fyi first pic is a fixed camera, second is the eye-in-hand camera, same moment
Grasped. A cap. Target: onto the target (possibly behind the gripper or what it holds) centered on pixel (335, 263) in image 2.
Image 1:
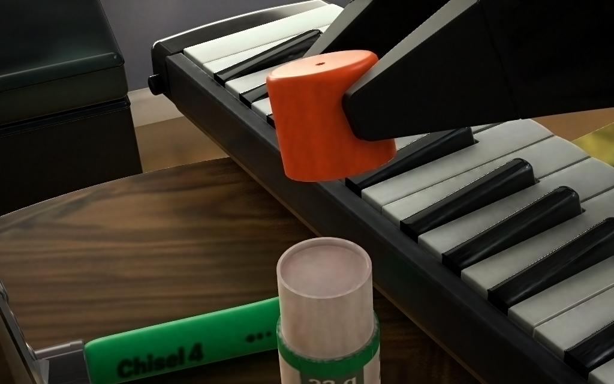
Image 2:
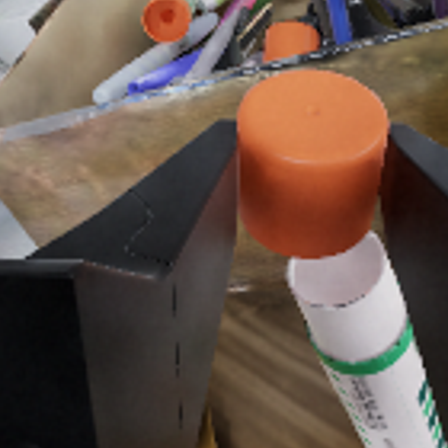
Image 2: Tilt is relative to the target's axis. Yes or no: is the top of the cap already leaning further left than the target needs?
no

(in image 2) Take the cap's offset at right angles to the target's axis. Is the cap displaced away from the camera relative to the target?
No

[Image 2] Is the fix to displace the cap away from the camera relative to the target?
Yes

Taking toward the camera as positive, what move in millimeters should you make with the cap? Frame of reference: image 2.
-6.8 mm

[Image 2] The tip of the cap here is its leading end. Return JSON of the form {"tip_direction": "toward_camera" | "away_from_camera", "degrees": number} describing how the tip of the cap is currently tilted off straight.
{"tip_direction": "away_from_camera", "degrees": 8}

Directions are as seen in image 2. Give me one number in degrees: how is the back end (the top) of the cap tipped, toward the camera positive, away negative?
+8°
